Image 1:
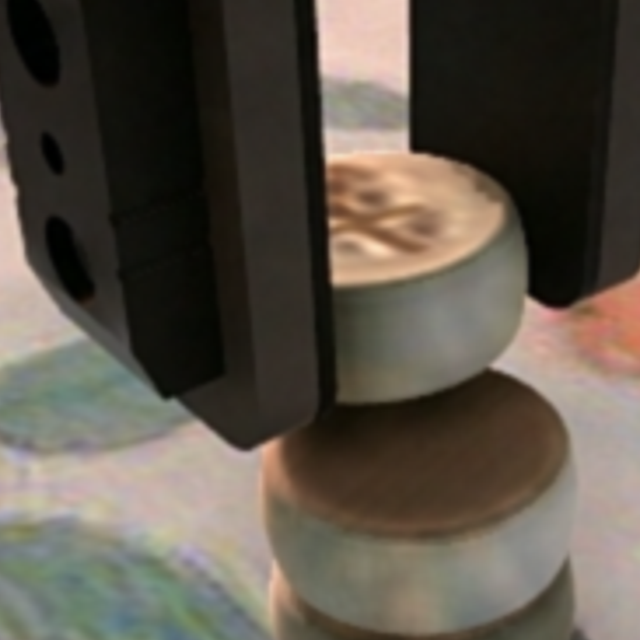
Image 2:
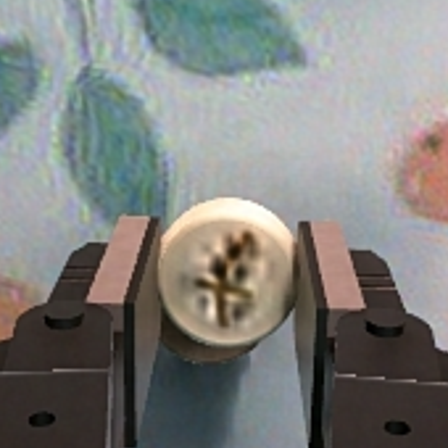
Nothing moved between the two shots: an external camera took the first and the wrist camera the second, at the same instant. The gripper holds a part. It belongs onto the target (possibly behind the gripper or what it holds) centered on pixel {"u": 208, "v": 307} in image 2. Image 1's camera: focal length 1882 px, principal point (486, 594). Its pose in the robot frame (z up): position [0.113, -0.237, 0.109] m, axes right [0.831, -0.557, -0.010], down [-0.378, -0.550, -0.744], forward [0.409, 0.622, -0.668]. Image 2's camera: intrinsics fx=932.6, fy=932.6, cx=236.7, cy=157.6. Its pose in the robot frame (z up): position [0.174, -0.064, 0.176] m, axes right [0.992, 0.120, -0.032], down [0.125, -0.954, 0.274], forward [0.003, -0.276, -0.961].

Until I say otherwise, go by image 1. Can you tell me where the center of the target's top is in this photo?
(417, 439)
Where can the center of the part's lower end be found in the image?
(373, 329)
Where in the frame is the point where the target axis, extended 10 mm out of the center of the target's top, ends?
(412, 330)
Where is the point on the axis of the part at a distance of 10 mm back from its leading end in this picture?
(362, 215)
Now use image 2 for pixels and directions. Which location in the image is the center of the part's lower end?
(229, 262)
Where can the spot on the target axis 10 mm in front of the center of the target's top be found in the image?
(204, 332)
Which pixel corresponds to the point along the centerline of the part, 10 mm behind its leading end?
(227, 281)
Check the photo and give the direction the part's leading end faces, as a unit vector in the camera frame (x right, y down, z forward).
[0.02, -0.20, 0.98]
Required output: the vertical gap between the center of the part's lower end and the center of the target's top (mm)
3 mm
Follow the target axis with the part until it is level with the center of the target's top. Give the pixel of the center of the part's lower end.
(229, 255)
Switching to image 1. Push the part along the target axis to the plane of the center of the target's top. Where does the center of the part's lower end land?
(375, 363)
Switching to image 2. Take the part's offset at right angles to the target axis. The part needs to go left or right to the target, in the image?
Left
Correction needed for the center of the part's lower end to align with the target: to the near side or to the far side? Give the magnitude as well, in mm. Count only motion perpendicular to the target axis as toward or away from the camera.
far side, 11 mm
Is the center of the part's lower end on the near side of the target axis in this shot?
yes
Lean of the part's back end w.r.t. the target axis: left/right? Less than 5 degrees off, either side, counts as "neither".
neither
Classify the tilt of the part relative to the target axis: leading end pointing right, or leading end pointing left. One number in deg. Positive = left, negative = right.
0
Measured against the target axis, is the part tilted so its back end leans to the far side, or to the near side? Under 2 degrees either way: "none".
near side
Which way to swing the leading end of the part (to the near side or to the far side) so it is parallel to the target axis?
near side
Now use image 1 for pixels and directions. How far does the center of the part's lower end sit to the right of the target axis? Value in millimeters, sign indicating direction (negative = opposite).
-3
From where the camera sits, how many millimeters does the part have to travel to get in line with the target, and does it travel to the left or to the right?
3 mm, to the right
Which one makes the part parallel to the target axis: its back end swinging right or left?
right
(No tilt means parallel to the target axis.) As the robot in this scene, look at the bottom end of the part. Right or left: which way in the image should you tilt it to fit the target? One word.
left
